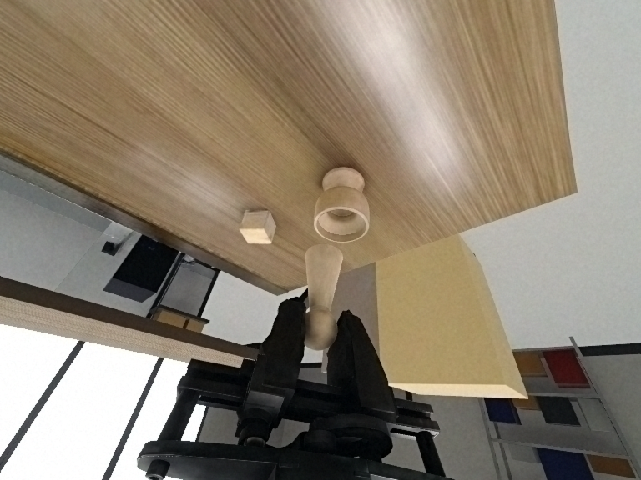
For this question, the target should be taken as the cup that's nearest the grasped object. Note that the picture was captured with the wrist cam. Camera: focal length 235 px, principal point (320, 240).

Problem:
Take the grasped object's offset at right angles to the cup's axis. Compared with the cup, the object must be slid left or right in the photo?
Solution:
Right
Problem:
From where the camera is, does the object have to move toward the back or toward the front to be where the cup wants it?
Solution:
back
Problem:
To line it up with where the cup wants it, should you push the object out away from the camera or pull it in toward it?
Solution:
Push out
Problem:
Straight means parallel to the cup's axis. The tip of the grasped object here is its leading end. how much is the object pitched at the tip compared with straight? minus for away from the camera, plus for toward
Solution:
-8.0°
